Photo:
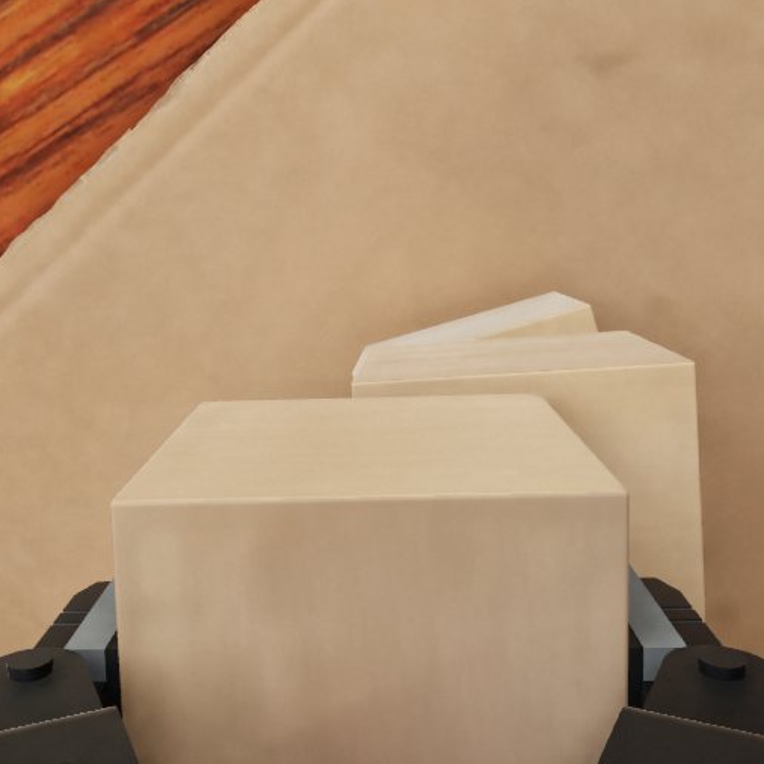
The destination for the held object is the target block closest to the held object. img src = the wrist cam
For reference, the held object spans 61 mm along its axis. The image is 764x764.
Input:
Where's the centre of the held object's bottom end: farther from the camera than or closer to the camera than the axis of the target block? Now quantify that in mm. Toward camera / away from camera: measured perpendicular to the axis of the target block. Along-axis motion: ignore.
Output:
farther, 1.3 mm
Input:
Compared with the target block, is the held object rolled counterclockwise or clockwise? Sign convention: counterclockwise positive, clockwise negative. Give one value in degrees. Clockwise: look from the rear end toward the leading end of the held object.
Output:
-2
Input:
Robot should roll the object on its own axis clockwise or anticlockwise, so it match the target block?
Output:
anticlockwise
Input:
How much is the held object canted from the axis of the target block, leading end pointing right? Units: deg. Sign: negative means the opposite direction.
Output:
-3
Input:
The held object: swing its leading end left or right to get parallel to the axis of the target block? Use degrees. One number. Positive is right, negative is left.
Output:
+3
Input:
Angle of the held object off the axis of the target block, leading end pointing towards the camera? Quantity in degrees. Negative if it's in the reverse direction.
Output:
+2
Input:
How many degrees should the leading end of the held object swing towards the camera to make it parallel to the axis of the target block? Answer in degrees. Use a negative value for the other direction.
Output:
-2
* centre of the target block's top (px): (529, 534)
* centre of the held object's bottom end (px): (373, 556)
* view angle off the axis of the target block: 18°
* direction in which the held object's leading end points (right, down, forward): [0.05, -0.12, 0.99]
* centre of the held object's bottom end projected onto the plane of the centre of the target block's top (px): (374, 549)
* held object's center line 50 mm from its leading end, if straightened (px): (351, 681)
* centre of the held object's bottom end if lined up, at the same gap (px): (531, 540)
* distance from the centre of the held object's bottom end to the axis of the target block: 28.1 mm
